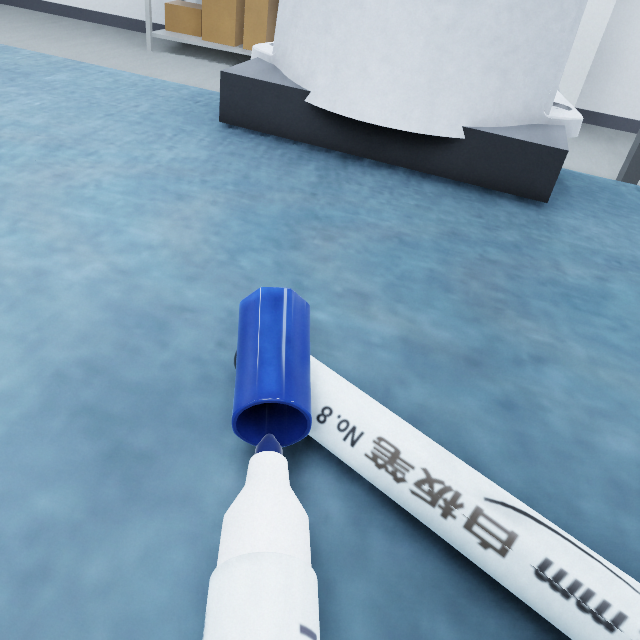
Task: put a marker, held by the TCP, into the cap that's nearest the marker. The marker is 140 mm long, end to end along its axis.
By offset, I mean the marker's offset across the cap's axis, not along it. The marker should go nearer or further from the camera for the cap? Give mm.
Further, 2.0 mm.

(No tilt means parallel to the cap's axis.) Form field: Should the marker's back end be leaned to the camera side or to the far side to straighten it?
The back end should be leaned 7.1° to the far side.

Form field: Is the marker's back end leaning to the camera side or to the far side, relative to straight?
The back end leans 7.1° to the camera side.
